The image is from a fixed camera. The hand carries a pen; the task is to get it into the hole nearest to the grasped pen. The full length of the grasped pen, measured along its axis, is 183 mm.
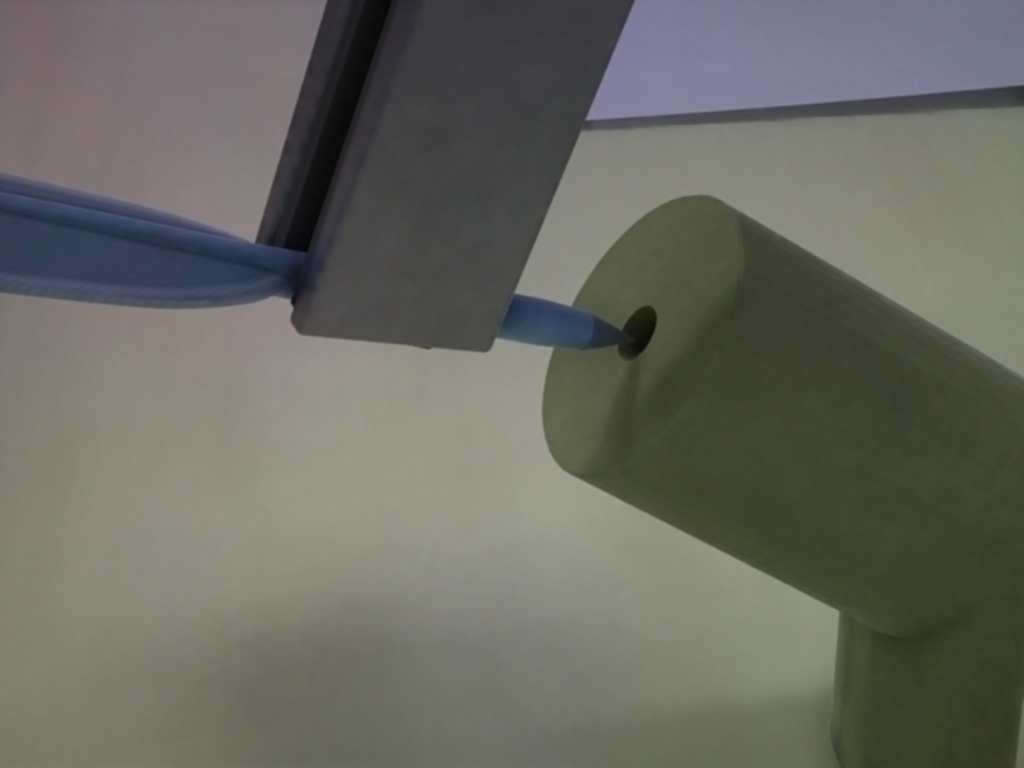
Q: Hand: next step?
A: Swing the pen's back end 15 degrees toward the top of the picture and 9 degrees to the far side, pivoting on its leading end. Move the pen 1 mm toward the top of the picture and 2 mm to the far side. Then guide it straight in.

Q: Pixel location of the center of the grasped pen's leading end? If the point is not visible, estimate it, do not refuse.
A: (632, 339)

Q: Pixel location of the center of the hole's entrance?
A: (637, 333)

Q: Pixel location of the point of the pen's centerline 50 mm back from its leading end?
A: (341, 286)

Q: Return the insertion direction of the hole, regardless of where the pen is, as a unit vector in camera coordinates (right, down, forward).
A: [0.79, 0.41, 0.46]

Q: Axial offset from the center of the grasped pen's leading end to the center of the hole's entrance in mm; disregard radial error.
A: 1 mm

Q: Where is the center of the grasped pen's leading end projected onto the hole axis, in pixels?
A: (630, 329)

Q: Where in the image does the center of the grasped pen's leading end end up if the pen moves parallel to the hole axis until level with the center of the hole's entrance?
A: (640, 343)
